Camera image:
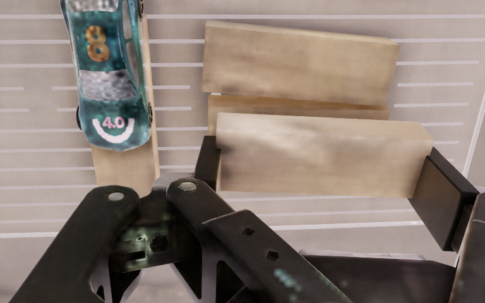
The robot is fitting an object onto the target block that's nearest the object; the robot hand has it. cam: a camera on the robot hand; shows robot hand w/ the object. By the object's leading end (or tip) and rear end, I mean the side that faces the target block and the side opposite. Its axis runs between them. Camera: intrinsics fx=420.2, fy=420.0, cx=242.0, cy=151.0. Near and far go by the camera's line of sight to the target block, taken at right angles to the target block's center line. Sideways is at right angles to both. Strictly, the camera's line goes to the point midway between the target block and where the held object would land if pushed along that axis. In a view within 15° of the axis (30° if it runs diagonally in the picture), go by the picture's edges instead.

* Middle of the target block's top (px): (297, 137)
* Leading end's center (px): (314, 146)
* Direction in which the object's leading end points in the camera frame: [-0.02, -0.51, 0.86]
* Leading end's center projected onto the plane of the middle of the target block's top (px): (307, 130)
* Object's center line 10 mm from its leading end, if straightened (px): (320, 158)

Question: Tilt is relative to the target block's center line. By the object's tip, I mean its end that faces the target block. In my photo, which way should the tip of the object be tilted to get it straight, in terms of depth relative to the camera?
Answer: Away from the camera

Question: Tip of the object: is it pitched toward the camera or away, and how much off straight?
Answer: Toward, 2°

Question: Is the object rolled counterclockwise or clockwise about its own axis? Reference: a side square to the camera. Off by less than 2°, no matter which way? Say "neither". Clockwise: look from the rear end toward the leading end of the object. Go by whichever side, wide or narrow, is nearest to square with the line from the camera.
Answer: Clockwise

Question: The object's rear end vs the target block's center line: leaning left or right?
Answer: Left

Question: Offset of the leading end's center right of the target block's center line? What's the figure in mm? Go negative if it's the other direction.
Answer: 4.8

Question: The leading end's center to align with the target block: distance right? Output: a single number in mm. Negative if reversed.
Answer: -4.8

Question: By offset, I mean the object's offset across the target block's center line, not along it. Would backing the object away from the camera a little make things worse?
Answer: No

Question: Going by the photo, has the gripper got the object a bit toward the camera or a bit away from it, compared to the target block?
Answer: A bit toward the camera, 1.5 mm.
